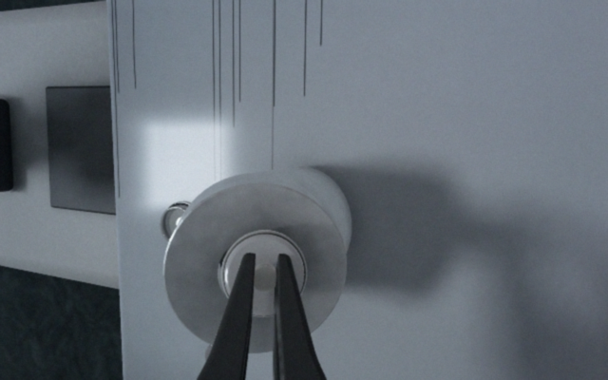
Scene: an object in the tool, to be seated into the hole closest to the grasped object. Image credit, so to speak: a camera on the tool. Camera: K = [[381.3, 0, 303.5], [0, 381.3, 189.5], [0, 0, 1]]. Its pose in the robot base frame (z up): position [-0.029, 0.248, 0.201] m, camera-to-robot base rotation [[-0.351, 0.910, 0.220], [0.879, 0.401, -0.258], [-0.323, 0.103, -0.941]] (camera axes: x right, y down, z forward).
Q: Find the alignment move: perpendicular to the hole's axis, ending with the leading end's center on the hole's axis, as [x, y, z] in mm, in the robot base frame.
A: [4.3, -0.2, 0.5]
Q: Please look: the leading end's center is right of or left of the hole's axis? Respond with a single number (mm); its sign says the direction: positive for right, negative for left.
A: 2.2
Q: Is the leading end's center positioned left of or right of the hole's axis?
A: Right
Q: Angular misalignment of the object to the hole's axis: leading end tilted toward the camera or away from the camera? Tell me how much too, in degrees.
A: Away, 16 degrees
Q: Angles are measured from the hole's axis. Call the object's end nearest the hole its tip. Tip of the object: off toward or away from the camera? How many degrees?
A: Away, 16°
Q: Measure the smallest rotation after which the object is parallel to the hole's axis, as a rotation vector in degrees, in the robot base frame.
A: [-8, 12, -7]
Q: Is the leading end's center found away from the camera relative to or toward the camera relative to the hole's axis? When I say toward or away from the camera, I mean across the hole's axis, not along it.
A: Toward
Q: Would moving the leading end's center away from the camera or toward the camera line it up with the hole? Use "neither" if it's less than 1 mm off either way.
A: Away
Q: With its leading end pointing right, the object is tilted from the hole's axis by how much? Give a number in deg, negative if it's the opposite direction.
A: 1
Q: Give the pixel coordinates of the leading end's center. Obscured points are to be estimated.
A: (264, 271)
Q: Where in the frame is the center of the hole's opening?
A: (258, 273)
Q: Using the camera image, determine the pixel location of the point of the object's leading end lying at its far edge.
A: (269, 313)
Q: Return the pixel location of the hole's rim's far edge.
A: (263, 308)
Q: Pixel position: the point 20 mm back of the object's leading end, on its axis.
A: (265, 281)
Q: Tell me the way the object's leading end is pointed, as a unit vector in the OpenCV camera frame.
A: [-0.11, 0.07, 0.99]
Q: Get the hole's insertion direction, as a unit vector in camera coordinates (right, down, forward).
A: [-0.16, -0.21, 0.96]
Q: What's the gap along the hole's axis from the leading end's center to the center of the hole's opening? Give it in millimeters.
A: 7.7 mm
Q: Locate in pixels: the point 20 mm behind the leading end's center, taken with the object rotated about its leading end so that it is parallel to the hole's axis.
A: (268, 298)
